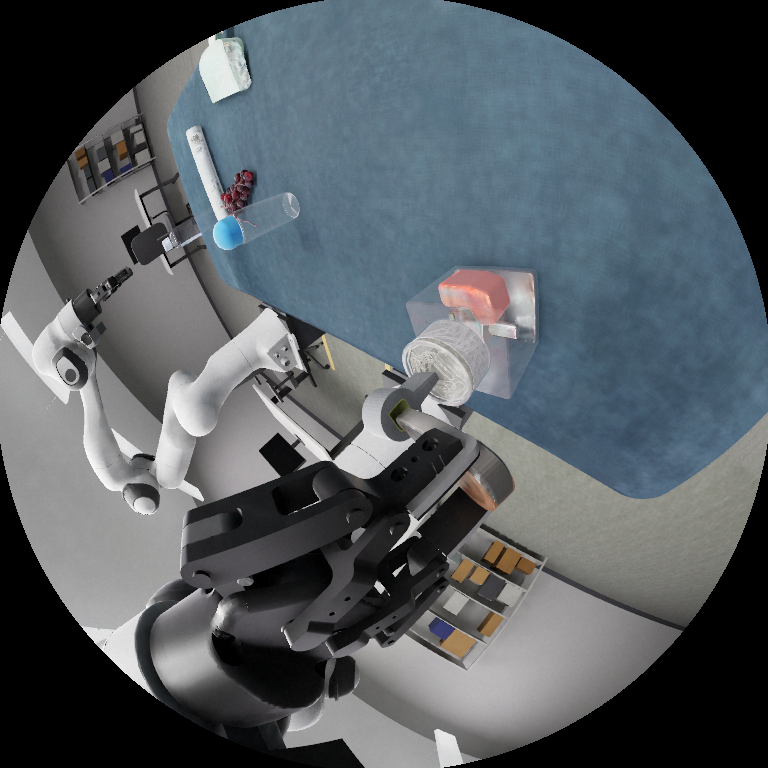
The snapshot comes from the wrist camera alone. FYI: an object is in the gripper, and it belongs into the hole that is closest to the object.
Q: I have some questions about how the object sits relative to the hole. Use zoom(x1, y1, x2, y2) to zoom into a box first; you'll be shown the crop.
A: zoom(350, 350, 450, 450)
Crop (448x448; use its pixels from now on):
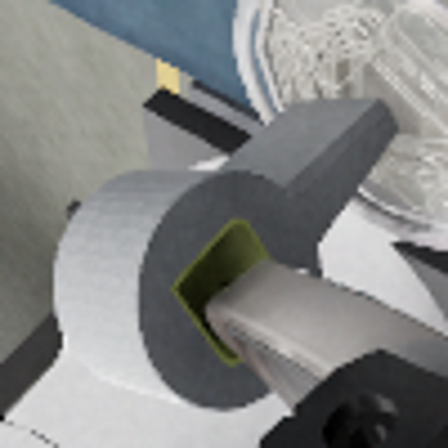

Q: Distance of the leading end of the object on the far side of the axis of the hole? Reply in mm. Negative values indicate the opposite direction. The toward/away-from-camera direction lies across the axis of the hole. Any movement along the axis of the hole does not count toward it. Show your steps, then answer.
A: Leading end at (238, 290), hole at (235, 292)
Gap along the axis ≈ 3.4 mm
Pushed straight in, it lands at (223, 288)
Its miss has a component of 12.6 px to the near side
Scale that way ≈ 5.3 px/mm
Offset = 12.6 / 5.3 = 2.4 mm
=> -2.4

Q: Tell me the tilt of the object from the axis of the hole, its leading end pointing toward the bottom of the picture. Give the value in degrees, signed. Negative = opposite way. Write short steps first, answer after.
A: Leading end at (238, 290)
20 mm back along its center line: (313, 349)
If it were straight, that would be at (335, 304)
The difference has a component of 47.3 px toward the bottom of the picture
At about 7.67 px/mm, that's 47.3 / 7.67 = 6.2 mm
Its rear end leans asin(6.2 / 20) = 18° that way, so its leading end points toward the top of the picture
=> -18

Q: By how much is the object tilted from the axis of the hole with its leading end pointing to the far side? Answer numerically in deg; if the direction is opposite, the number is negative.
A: 5

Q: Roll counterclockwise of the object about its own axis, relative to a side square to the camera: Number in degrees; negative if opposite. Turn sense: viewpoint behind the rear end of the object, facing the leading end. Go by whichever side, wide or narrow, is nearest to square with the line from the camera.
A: -18

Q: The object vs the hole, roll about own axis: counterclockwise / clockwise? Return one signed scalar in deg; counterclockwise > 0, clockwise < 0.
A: 0

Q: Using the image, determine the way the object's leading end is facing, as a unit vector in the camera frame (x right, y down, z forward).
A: [-0.43, -0.29, 0.86]
